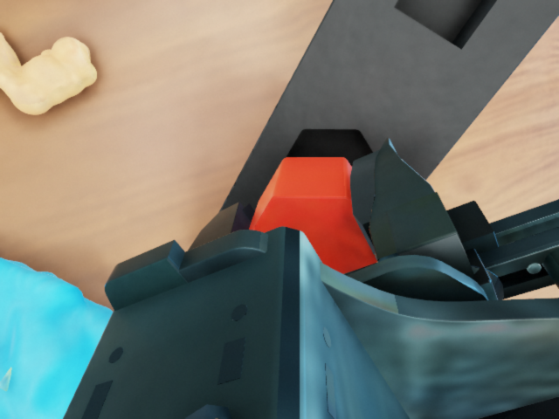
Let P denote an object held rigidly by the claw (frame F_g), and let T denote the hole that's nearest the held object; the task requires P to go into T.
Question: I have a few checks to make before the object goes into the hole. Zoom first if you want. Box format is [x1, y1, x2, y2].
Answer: [200, 50, 430, 280]
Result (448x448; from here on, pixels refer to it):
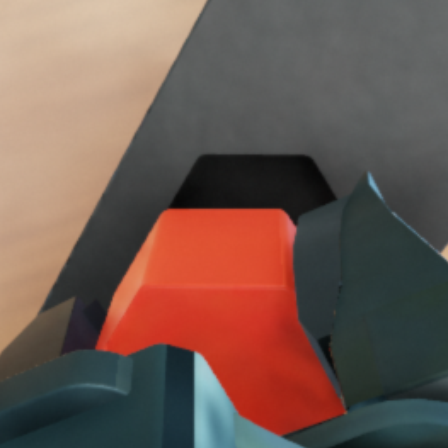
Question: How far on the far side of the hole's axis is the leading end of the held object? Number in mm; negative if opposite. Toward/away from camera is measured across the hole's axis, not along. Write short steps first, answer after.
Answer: Leading end at (225, 299), hole at (255, 242)
Gap along the axis ≈ 17.2 mm
Pushed straight in, it lands at (235, 256)
Its miss has a component of 17.4 px farther from the camera
Scale that way ≈ 5.37 px/mm
Offset = 17.4 / 5.37 = 3.2 mm
Final answer: 3.2
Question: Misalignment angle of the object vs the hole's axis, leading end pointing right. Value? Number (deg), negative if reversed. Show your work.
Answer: Leading end at (225, 299)
20 mm back along its center line: (220, 365)
If it were straight, that would be at (211, 363)
The difference has a component of 9.6 px right
At about 7.51 px/mm, that's 9.6 / 7.51 = 1.3 mm
Its tail end leans asin(1.3 / 20) = 4° that way, so its leading end points left
Final answer: -4
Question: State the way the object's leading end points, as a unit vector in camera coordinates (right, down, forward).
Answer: [0.11, -0.46, 0.88]
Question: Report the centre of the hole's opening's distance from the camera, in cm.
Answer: 14.4 cm
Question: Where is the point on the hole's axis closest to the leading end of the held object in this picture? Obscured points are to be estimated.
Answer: (247, 284)
